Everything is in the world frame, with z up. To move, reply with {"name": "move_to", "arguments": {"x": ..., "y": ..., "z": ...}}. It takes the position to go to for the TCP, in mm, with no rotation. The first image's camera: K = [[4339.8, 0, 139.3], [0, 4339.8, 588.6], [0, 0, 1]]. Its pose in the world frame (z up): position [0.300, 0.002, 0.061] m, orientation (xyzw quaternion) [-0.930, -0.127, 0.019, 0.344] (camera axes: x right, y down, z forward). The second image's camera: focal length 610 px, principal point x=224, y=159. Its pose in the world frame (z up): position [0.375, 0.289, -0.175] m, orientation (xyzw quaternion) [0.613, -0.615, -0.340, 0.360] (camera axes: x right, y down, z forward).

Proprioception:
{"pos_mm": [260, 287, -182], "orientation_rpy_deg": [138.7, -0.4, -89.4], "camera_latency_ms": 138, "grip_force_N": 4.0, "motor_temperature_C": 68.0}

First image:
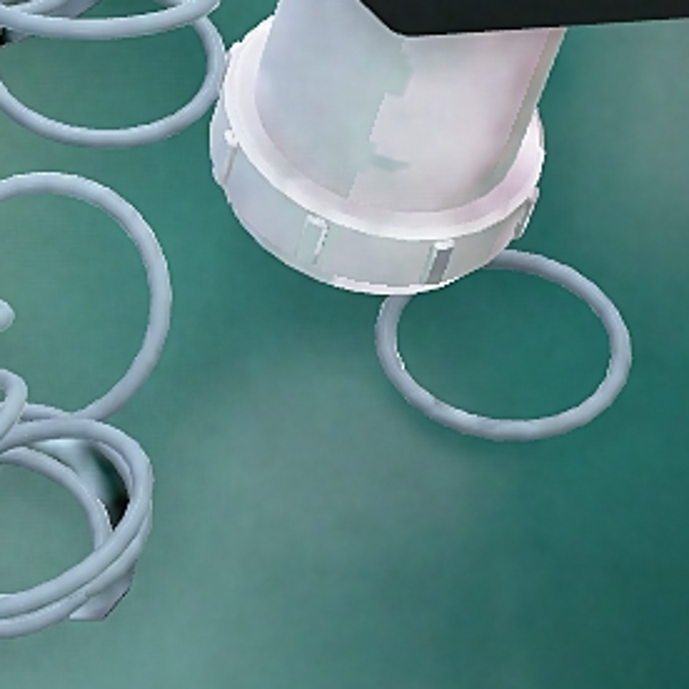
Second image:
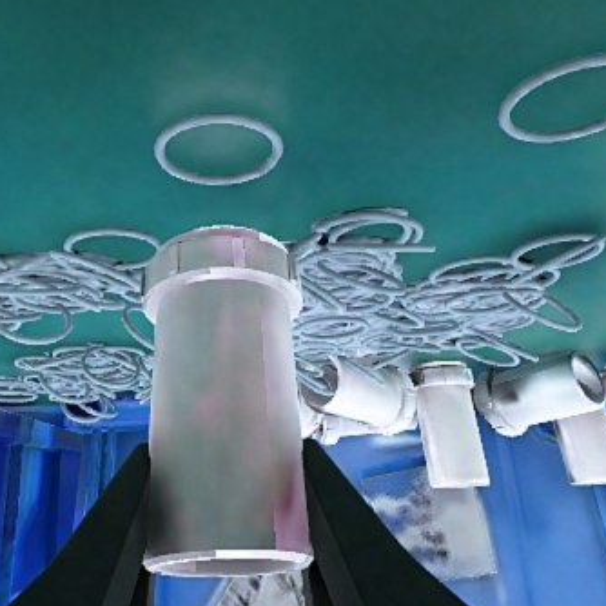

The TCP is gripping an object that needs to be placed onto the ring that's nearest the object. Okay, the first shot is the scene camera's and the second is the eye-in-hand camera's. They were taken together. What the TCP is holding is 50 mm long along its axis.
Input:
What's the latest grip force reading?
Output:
4.0 N
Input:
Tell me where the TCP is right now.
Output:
[260, 287, -182]
